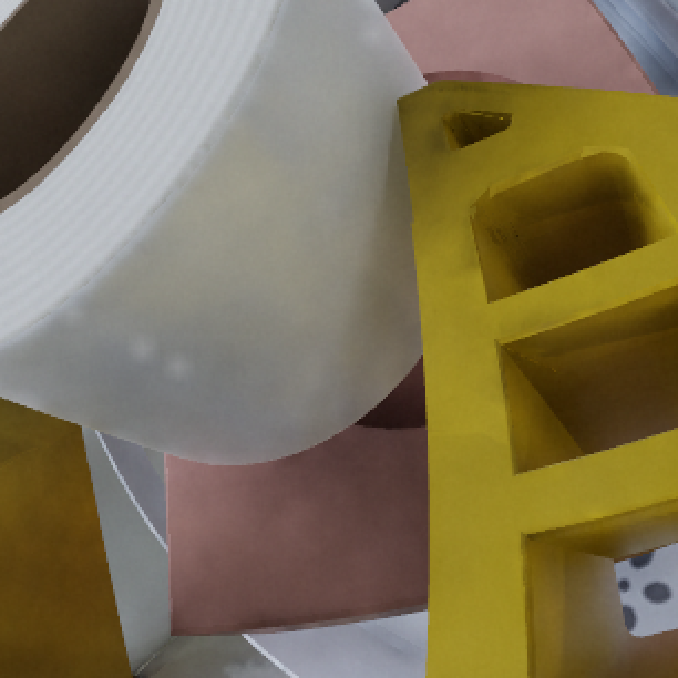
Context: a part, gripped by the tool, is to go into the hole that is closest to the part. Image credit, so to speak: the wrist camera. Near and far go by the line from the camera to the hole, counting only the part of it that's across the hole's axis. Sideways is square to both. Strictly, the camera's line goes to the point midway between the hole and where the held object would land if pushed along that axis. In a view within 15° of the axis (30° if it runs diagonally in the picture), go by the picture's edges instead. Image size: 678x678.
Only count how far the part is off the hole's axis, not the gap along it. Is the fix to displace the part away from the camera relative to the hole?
No

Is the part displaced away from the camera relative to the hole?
Yes

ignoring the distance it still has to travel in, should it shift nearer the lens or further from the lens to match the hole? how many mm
nearer the lens, 3.0 mm

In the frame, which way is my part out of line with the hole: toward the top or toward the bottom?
bottom

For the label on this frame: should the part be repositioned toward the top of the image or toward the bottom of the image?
Top

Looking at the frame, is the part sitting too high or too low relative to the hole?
Too low
